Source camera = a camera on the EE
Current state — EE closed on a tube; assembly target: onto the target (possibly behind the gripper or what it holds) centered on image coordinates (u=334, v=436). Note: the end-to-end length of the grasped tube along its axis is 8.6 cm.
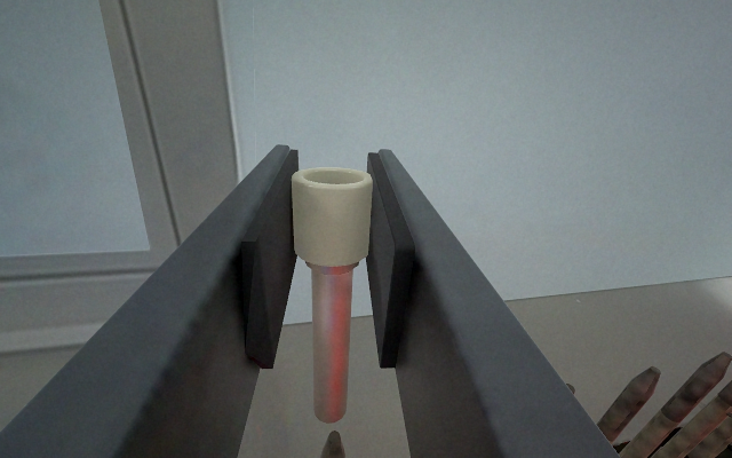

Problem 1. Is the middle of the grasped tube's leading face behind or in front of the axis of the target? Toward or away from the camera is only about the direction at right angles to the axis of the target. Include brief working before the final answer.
Leading end at (330,407), target at (334,436)
Gap along the axis ≈ 1.7 mm
Pushed straight on, it lands at (330,410)
Its miss has a component of 26.3 px away from the viewer
Scale that way ≈ 2.89 px/mm
Offset = 26.3 / 2.89 = 9.1 mm
Answer: Behind
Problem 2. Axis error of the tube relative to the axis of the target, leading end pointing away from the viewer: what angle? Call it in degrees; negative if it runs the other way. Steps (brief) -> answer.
If it were straight, the tube would be seen about 32° from end-on
It's seen about 37° from end-on
Its upper end leans 37 - 32 = 5° away from the viewer, so its leading end points toward the viewer
Answer: -5
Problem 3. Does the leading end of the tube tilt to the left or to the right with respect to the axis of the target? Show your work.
Leading end at (330,407)
50 mm back along its center line: (332,294)
If it were straight, that would be at (336,303)
The difference has a component of 5.6 px to the left
At about 3.37 px/mm, that's 5.6 / 3.37 = 1.7 mm
Its upper end leans asin(1.7 / 50) = 2° that way, so its leading end points to the right
Answer: Right
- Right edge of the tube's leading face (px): (346,407)
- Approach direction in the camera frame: [-0.09, 0.88, 0.47]
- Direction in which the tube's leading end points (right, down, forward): [-0.06, 0.92, 0.39]
